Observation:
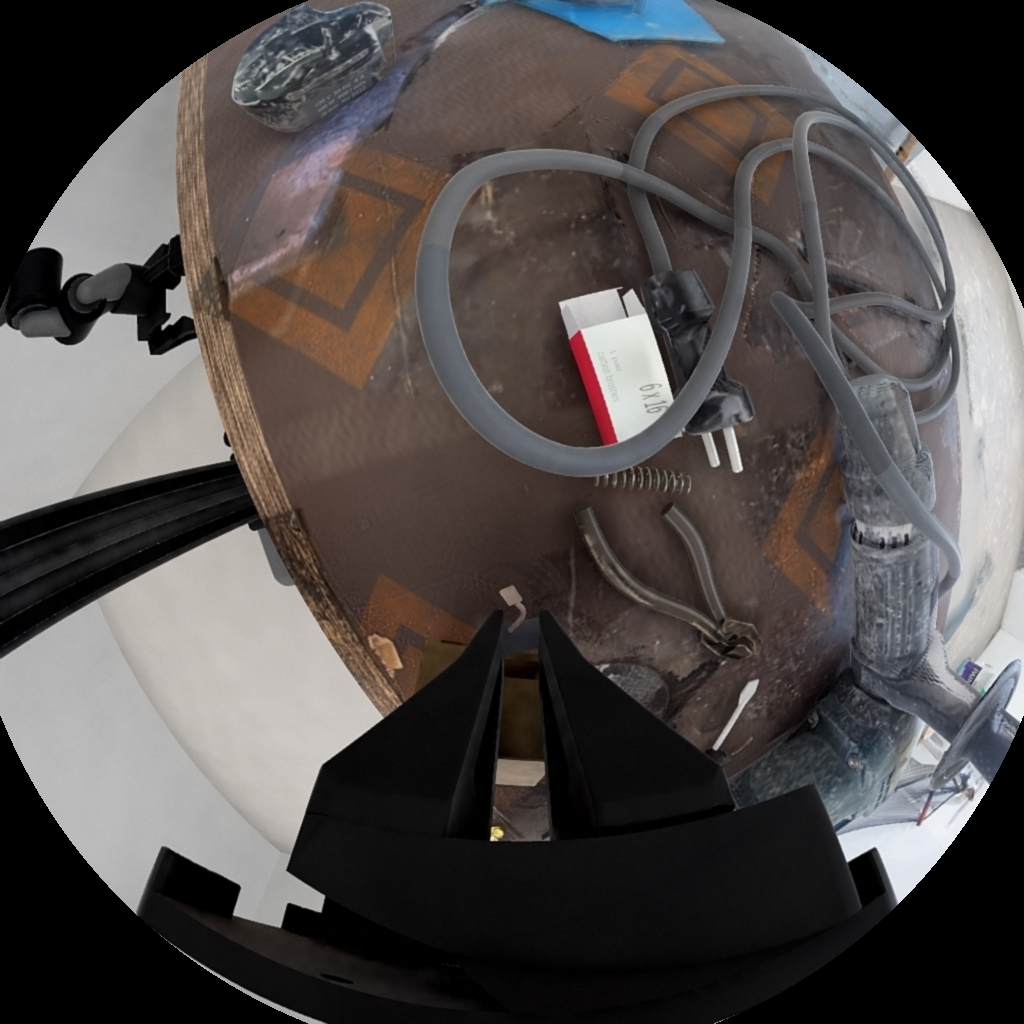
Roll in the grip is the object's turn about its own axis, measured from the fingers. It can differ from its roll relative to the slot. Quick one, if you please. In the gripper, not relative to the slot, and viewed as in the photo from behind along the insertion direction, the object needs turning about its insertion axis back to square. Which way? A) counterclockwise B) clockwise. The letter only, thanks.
B

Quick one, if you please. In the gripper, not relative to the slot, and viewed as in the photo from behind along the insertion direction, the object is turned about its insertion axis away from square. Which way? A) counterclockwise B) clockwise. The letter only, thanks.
A

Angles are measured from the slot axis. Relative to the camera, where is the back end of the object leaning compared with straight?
Toward the camera

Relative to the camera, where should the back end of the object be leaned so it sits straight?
Away from the camera

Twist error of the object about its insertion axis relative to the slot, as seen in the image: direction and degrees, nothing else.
counterclockwise 14°

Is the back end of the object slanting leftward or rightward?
It slants leftward.

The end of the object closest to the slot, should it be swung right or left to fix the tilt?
It should be swung left.

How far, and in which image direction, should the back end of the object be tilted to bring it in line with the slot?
9° to the right

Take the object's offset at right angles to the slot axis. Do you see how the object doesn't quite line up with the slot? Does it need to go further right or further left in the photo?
It needs to go further right.

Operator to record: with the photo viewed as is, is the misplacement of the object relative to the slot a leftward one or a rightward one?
Leftward

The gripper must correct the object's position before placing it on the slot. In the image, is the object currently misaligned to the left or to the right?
To the left

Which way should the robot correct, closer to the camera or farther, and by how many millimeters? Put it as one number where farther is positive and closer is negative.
+1 mm
